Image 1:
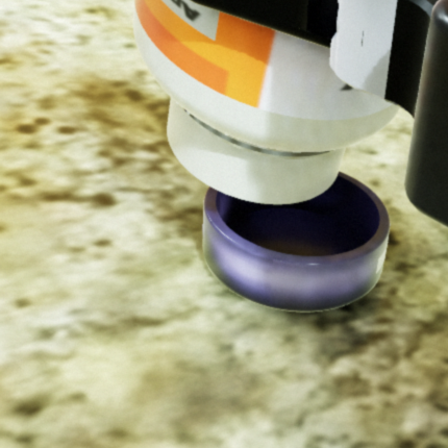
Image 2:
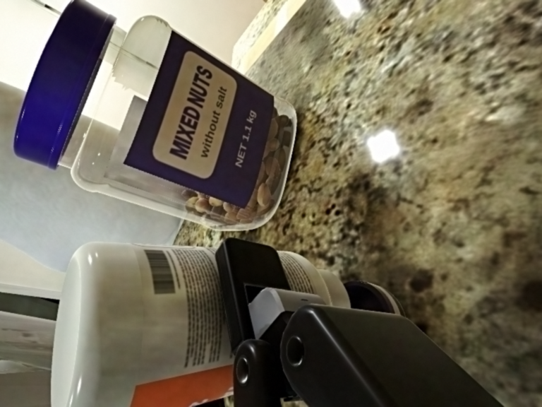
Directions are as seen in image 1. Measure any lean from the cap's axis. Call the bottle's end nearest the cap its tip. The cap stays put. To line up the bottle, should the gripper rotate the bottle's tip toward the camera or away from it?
Rotate the tip 9° toward the camera.
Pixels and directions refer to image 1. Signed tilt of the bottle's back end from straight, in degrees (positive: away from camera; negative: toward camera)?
-9°
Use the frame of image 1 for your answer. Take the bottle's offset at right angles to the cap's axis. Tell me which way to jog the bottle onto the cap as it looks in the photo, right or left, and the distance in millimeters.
Right, 9.9 millimeters
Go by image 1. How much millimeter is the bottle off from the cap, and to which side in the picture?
9.9 mm to the left
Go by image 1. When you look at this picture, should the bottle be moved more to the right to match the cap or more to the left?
right
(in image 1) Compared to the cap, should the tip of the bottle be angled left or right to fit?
Right.
